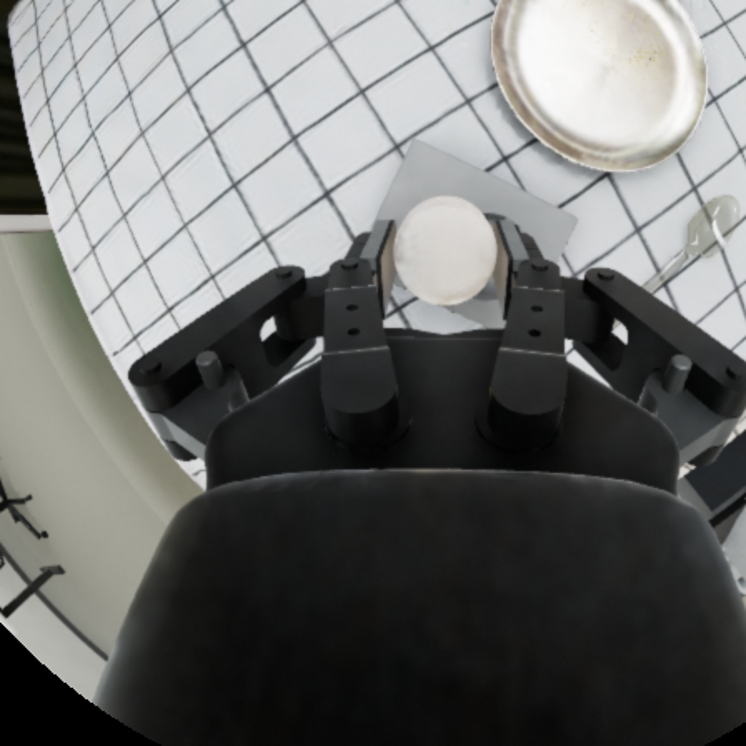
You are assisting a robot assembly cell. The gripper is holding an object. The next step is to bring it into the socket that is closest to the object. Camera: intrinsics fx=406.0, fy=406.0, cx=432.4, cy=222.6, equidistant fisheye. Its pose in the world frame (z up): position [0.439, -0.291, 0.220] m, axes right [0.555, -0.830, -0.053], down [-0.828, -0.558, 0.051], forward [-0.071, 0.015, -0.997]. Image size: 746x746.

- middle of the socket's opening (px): (487, 257)
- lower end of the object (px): (445, 244)
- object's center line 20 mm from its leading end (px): (444, 256)
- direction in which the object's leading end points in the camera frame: [0.03, -0.17, 0.98]
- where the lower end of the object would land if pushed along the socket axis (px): (446, 237)
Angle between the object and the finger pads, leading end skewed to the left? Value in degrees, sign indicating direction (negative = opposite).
0
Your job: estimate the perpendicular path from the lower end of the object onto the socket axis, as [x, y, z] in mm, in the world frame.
[2.9, -22.3, 0.0]
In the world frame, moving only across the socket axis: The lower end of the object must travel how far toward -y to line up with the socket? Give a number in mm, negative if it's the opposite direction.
22.3
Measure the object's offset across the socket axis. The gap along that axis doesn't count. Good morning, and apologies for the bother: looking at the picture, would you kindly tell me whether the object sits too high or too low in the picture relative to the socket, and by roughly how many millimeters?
Too high, by 10.0 mm
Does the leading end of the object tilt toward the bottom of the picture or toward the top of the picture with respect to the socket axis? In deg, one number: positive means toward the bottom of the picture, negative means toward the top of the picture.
-7
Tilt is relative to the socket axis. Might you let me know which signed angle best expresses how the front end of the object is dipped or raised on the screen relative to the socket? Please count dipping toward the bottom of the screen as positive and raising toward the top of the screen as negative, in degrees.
-7°
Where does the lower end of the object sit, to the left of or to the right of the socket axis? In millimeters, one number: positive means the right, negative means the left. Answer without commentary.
-20.1
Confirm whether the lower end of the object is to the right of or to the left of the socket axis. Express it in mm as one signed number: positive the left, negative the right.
20.1
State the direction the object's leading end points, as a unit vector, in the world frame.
[0.09, 0.08, -0.99]
